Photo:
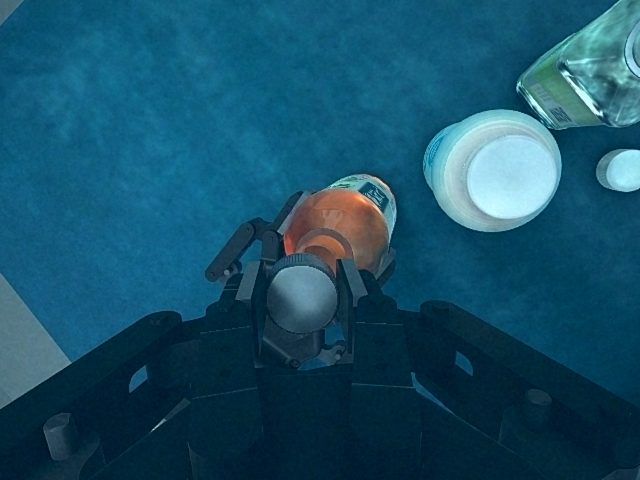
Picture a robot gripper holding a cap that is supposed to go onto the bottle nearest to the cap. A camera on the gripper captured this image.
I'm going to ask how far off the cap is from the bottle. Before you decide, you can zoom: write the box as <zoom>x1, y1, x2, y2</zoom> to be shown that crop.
<zoom>250, 210, 370, 330</zoom>
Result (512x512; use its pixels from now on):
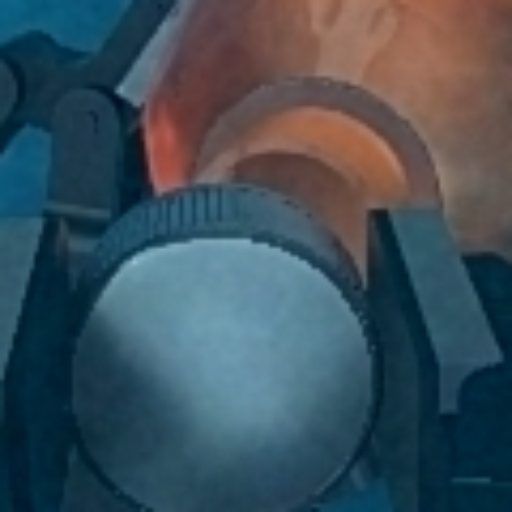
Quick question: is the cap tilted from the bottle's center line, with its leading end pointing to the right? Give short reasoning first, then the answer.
Leading end at (220, 327)
10 mm back along its center line: (221, 358)
If it were straight, that would be at (193, 362)
The difference has a component of 27.3 px to the right
At about 10.27 px/mm, that's 27.3 / 10.27 = 2.7 mm
Its back end leans asin(2.7 / 10) = 16° that way, so its leading end points to the left
So: no
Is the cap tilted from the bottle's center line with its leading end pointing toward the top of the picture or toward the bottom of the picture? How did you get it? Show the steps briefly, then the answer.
Leading end at (220, 327)
10 mm back along its center line: (221, 358)
If it were straight, that would be at (193, 362)
The difference has a component of 4.6 px toward the top of the picture
At about 9.98 px/mm, that's 4.6 / 9.98 = 0.5 mm
Its back end leans asin(0.5 / 10) = 3° that way, so its leading end points toward the bottom of the picture
So: down
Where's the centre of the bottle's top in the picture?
(283, 243)
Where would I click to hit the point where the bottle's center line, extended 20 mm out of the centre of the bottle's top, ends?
(241, 298)
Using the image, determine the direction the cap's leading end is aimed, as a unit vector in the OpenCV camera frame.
[-0.06, -0.19, 0.98]
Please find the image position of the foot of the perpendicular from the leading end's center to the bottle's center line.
(219, 327)
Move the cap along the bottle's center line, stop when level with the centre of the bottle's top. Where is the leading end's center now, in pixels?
(284, 242)
